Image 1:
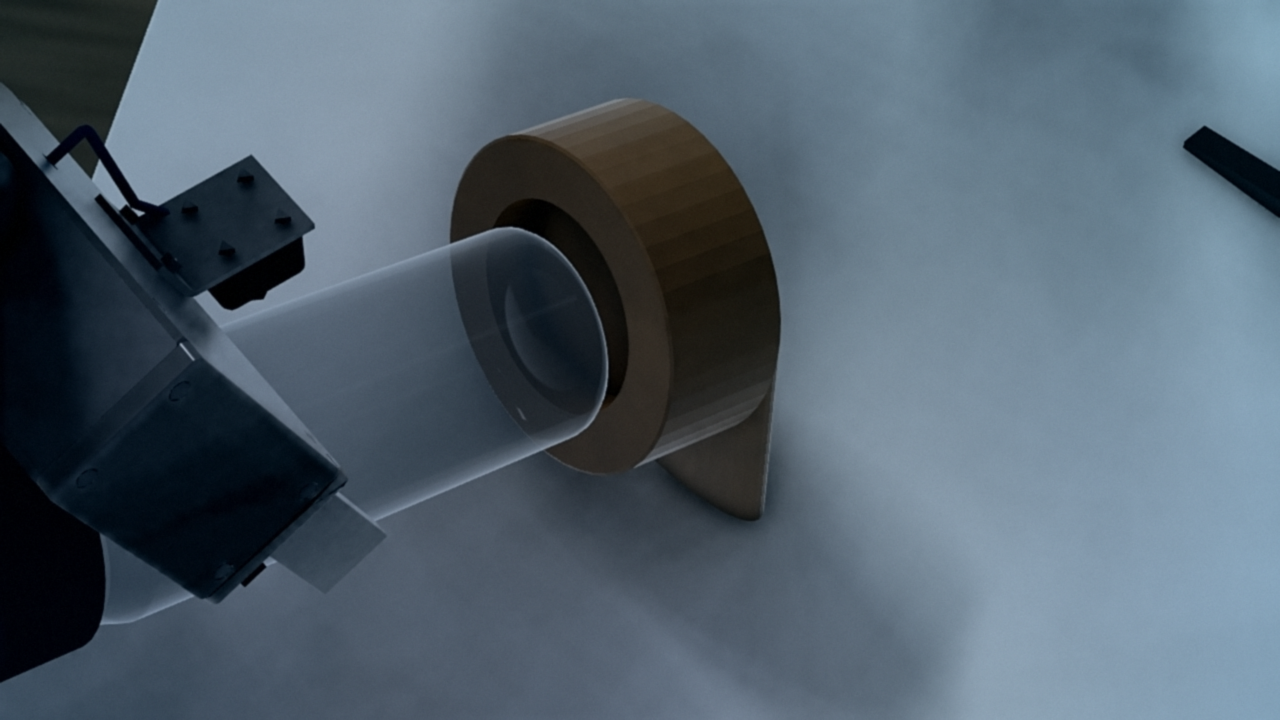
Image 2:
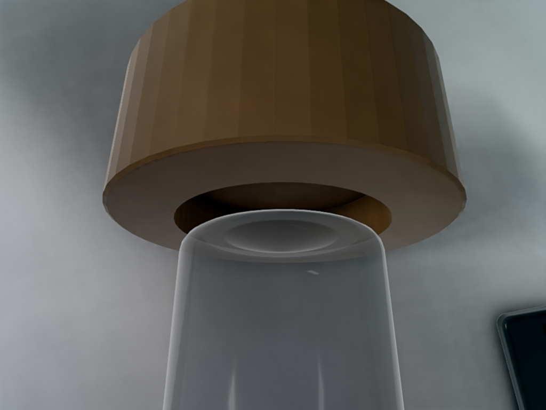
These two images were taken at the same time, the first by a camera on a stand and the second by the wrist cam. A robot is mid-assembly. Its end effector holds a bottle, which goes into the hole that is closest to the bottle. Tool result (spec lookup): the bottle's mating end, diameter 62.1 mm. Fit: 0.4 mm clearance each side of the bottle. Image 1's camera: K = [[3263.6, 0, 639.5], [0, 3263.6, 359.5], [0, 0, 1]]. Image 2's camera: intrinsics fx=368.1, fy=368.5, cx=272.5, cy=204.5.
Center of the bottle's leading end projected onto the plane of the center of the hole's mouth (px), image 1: (548, 327)
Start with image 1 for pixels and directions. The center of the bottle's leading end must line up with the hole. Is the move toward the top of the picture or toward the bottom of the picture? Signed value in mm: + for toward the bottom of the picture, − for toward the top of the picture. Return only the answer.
-4.4
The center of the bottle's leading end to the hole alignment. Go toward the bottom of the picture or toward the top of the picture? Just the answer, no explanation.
Up
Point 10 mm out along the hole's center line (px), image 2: (282, 259)
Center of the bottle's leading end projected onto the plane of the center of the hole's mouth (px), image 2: (281, 234)
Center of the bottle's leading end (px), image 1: (545, 328)
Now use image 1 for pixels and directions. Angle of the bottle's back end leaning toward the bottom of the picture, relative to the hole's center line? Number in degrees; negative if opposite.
0
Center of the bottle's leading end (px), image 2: (281, 238)
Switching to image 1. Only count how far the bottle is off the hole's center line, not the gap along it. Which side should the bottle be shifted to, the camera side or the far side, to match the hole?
The camera side, 6.7 mm.
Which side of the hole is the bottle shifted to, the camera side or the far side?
The far side, 6.7 mm.
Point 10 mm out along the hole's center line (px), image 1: (527, 318)
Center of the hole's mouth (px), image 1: (555, 307)
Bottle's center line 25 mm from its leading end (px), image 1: (475, 355)
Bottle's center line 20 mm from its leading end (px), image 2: (281, 303)
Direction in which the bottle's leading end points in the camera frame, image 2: [0.00, -0.93, 0.37]
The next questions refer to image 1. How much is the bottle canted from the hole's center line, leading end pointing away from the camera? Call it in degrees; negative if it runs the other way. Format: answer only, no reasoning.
0
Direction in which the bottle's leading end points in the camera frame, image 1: [0.76, -0.31, 0.58]
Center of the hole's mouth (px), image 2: (282, 226)
